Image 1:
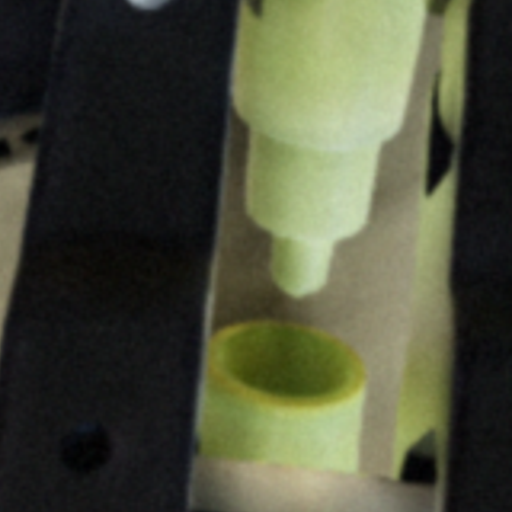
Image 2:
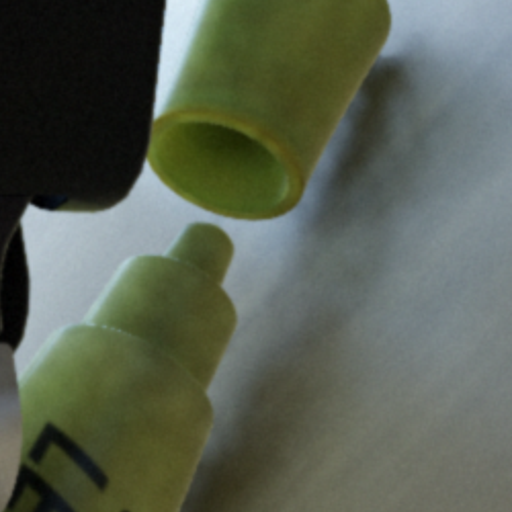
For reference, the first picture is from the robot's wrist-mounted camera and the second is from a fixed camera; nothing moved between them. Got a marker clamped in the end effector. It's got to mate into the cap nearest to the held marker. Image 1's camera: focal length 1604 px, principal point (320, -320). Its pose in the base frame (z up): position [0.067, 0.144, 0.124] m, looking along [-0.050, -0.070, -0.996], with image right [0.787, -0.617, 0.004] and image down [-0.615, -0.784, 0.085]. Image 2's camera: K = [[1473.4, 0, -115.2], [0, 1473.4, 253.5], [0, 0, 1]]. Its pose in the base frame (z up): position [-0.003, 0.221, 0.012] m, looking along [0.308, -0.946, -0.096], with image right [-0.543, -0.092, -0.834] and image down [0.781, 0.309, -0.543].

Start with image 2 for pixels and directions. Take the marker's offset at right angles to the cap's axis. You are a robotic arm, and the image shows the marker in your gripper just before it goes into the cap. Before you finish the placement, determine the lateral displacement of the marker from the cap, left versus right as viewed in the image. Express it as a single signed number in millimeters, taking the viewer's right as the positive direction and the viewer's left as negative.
+1.9 mm
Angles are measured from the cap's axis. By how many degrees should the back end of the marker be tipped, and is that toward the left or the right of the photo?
4°, toward the right.
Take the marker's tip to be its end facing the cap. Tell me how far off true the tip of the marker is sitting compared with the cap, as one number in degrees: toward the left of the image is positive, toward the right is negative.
-4°
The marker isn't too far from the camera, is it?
Yes, it is.
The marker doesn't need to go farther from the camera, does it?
No, it doesn't.
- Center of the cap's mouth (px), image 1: (285, 360)
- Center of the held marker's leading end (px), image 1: (295, 297)
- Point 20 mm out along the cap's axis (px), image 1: (314, 160)
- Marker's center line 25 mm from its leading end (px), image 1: (325, 53)
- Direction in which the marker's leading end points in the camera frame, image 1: [-0.11, 0.98, 0.16]
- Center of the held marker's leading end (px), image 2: (217, 225)
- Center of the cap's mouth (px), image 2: (220, 168)
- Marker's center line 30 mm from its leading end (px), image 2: (72, 482)
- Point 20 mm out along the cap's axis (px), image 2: (140, 338)
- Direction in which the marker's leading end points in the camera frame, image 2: [0.51, -0.73, 0.46]
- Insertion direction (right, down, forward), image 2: [0.45, -0.78, 0.44]
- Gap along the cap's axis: 5.4 mm
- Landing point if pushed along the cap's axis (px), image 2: (237, 181)
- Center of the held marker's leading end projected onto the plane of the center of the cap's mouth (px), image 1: (288, 350)
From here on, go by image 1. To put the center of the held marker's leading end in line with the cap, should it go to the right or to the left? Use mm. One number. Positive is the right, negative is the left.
-0.1
